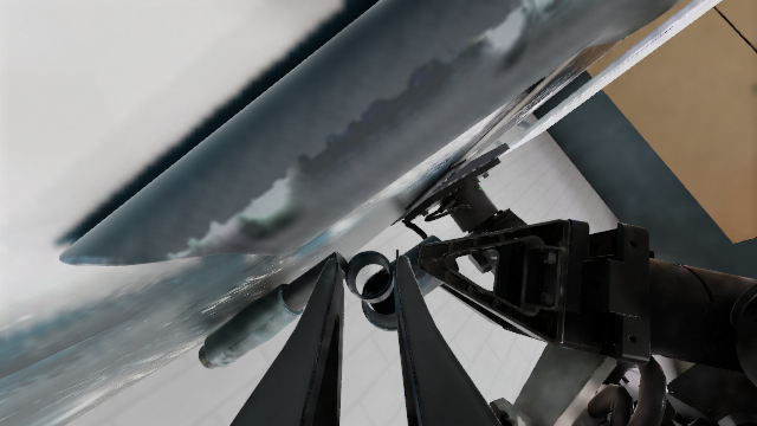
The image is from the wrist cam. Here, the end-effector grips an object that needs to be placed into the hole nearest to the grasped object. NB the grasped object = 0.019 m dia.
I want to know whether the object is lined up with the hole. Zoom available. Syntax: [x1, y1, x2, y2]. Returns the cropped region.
[300, 230, 450, 380]
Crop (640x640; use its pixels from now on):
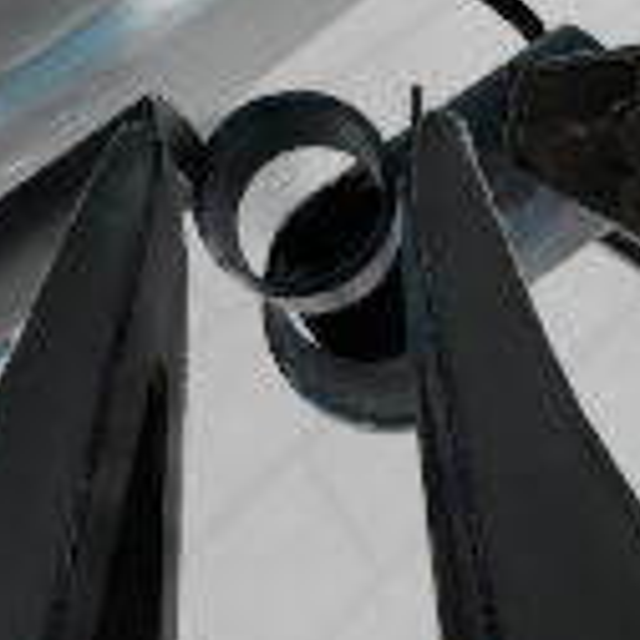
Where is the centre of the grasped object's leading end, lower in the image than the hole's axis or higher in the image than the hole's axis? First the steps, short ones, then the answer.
Leading end at [313, 222], hole at [389, 300]
Gap along the axis ≈ 1.7 mm
Pushed straight in, it lands at [312, 222]
Its miss has a component of 78.1 px toward the top of the picture
Scale that way ≈ 9.41 px/mm
Offset = 78.1 / 9.41 = 8.3 mm
Answer: Higher
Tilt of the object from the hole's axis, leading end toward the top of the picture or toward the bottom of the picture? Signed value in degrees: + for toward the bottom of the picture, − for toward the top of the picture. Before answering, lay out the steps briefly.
Leading end at [313, 222]
20 mm back along its center line: [297, 196]
If it were straight, that would be at [319, 226]
The difference has a component of 29.7 px toward the top of the picture
At about 10.85 px/mm, that's 29.7 / 10.85 = 2.7 mm
Its tail end leans asin(2.7 / 20) = 8° that way, so its leading end points toward the bottom of the picture
Answer: 8
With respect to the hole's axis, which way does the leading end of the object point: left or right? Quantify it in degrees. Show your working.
Leading end at [313, 222]
20 mm back along its center line: [297, 196]
If it were straight, that would be at [319, 226]
The difference has a component of 21.9 px left
At about 10.7 px/mm, that's 21.9 / 10.7 = 2.0 mm
Its tail end leans asin(2.0 / 20) = 6° that way, so its leading end points right
Answer: Right, 6 deg
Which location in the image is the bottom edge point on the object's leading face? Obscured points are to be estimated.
[311, 314]
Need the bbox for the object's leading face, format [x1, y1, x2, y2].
[225, 135, 401, 313]
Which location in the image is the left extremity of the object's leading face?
[225, 224]
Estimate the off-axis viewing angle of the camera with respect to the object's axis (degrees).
8 deg
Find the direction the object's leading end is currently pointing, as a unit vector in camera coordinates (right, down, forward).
[0.06, 0.33, 0.94]
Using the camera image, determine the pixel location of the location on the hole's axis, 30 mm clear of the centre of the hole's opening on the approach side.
[419, 326]
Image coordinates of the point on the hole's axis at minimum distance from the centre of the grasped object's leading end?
[391, 301]
